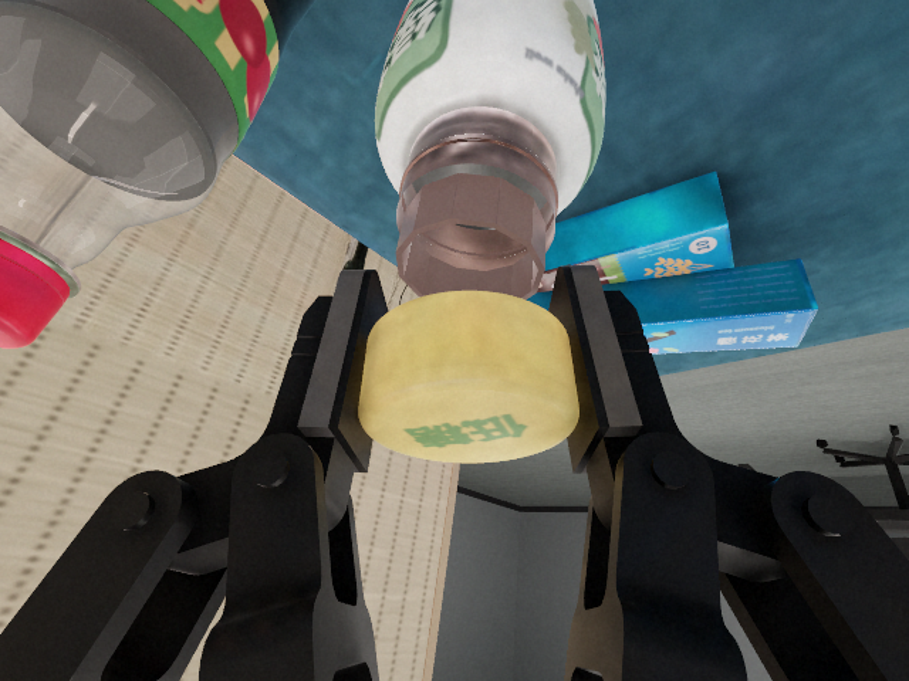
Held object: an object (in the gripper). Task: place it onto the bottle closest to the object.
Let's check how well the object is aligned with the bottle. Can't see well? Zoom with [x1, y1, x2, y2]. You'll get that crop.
[250, 120, 590, 460]
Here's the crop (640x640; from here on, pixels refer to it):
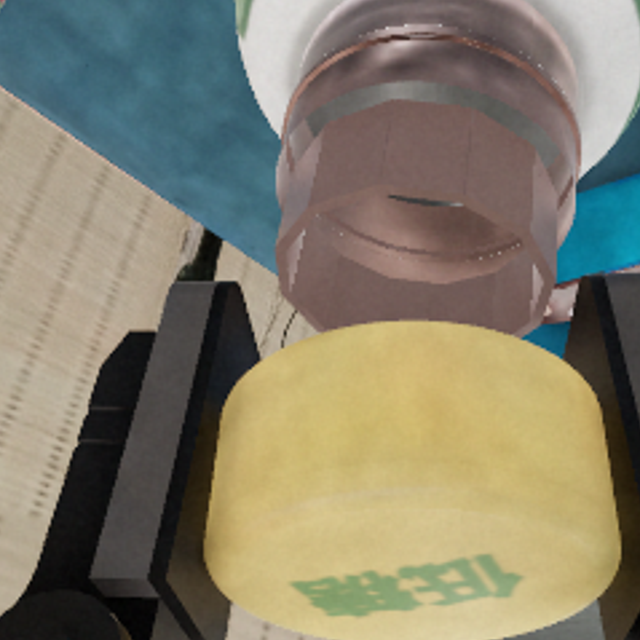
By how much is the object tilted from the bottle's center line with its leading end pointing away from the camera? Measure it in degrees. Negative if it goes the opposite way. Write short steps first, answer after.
Leading end at (410, 439)
10 mm back along its center line: (410, 523)
If it were straight, that would be at (399, 526)
The difference has a component of 3.1 px towards the camera
At about 3.53 px/mm, that's 3.1 / 3.53 = 0.9 mm
Its rear end leans asin(0.9 / 10) = 5° that way, so its leading end points away from the camera
=> 5
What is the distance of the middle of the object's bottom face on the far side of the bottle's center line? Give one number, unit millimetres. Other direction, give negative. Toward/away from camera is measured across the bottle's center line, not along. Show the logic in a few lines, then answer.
Leading end at (410, 439), bottle at (412, 287)
Gap along the axis ≈ 21.9 mm
Pushed straight on, it lands at (429, 279)
Its miss has a component of 10.2 px towards the camera
Scale that way ≈ 5.08 px/mm
Offset = 10.2 / 5.08 = 2.0 mm
=> -2.0
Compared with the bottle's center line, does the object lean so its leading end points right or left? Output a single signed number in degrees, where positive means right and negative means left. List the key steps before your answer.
Leading end at (410, 439)
10 mm back along its center line: (410, 523)
If it were straight, that would be at (399, 526)
The difference has a component of 10.5 px right
At about 9.8 px/mm, that's 10.5 / 9.8 = 1.1 mm
Its rear end leans asin(1.1 / 10) = 6° that way, so its leading end points left
=> -6
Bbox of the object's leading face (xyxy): [221, 318, 600, 521]
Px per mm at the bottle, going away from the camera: 5.0
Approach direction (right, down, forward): [0.12, -0.87, 0.48]
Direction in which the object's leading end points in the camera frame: [0.01, -0.83, 0.55]
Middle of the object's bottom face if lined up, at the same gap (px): (390, 445)
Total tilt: 8°
